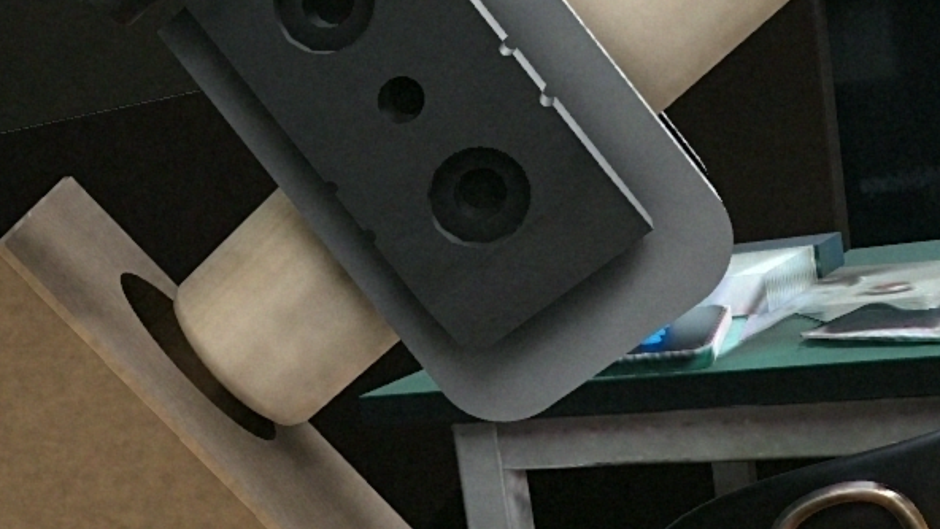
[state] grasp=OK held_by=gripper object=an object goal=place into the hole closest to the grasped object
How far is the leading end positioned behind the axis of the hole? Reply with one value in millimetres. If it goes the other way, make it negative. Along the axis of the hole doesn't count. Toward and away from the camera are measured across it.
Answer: -1.9

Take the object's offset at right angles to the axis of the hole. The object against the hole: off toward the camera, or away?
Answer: toward the camera

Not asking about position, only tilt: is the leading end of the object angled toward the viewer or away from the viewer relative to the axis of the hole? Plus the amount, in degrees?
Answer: 6° away

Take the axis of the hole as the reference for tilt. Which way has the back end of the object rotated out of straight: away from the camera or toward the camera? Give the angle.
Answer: Toward the camera, 6°

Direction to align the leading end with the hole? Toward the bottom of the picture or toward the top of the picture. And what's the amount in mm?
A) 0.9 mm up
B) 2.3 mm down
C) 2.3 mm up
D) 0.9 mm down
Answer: C
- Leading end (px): (232,362)
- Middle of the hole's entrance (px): (198,355)
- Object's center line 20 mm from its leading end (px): (417,191)
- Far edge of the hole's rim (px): (215,341)
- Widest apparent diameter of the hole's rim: 225 px
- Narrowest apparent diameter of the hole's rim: 45 px
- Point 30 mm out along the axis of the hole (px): (481,96)
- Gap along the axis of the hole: 2.0 mm
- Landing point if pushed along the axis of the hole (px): (214,379)
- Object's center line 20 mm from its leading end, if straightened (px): (420,191)
